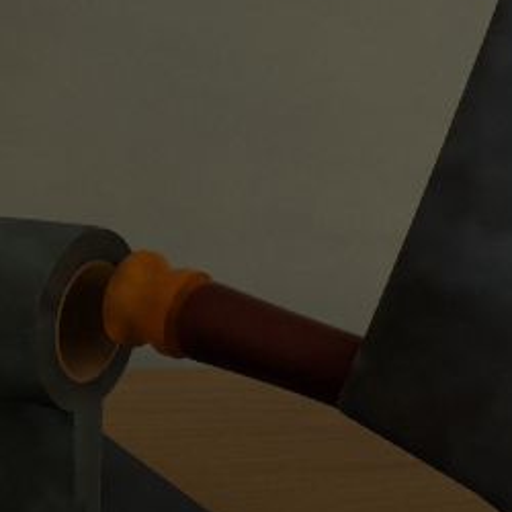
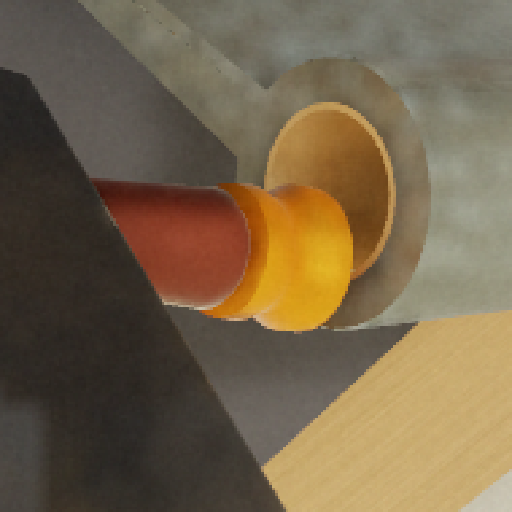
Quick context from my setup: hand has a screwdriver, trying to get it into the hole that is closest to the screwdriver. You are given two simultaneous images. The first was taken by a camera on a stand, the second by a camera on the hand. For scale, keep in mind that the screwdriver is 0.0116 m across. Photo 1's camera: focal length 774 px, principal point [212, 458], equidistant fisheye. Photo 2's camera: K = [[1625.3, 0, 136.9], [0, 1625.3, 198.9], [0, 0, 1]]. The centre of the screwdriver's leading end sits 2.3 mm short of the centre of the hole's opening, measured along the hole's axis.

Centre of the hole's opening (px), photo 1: [92, 321]
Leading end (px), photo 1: [130, 295]
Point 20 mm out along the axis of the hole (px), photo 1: [249, 352]
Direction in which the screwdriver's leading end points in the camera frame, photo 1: [-0.83, -0.37, 0.42]
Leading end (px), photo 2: [306, 259]
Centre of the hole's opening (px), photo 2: [327, 193]
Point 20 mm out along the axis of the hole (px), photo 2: [133, 202]
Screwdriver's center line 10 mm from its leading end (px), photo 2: [210, 248]
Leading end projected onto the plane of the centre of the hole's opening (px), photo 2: [326, 258]
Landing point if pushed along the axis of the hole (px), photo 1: [114, 292]

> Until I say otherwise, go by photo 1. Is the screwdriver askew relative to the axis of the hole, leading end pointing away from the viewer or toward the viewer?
Away

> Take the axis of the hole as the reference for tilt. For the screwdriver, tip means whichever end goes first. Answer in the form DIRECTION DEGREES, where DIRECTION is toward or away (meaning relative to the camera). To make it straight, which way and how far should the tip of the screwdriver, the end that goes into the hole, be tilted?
toward 4

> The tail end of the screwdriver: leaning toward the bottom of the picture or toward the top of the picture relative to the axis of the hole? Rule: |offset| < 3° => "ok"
Down

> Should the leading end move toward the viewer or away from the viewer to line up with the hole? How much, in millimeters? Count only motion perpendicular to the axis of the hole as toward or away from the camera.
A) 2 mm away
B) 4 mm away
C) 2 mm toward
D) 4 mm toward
D

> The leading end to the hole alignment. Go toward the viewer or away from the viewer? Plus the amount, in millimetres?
Toward, 4 mm

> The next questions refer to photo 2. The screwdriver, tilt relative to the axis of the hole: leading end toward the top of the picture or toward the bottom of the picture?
Down

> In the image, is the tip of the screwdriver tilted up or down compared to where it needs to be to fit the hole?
down
